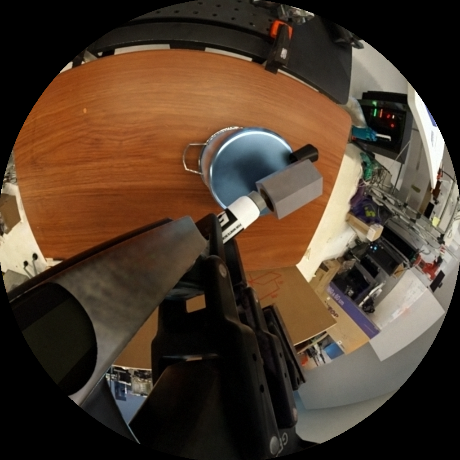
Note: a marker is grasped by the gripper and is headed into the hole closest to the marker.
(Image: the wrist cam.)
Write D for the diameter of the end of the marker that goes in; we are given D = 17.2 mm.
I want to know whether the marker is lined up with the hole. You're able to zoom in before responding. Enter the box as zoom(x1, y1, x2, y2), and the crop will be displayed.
zoom(190, 130, 300, 240)
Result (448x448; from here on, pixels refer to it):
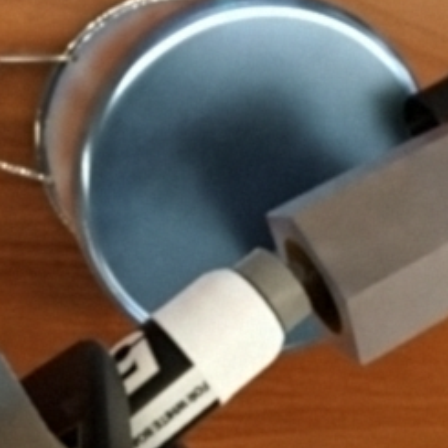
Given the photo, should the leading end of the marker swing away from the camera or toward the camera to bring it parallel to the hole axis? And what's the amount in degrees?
Toward, 5°
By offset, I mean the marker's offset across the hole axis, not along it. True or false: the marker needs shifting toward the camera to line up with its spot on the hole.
False
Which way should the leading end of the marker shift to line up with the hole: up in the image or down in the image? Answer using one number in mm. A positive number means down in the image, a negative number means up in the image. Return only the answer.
3.7
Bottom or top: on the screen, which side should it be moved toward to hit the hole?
bottom
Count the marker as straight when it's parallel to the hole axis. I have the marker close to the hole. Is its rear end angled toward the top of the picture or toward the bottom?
Bottom
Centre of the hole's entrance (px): (312, 287)
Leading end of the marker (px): (301, 266)
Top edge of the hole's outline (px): (285, 238)
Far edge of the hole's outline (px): (302, 291)
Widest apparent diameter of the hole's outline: 110 px
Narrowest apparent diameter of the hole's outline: 25 px
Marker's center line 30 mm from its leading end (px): (151, 388)
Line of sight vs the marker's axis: 72°
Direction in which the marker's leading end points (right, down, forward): [0.77, -0.63, 0.02]
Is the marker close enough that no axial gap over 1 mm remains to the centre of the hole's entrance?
Yes
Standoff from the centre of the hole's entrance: 1.0 mm
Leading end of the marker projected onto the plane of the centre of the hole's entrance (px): (306, 263)
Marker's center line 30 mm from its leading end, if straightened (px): (132, 360)
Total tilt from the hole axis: 11°
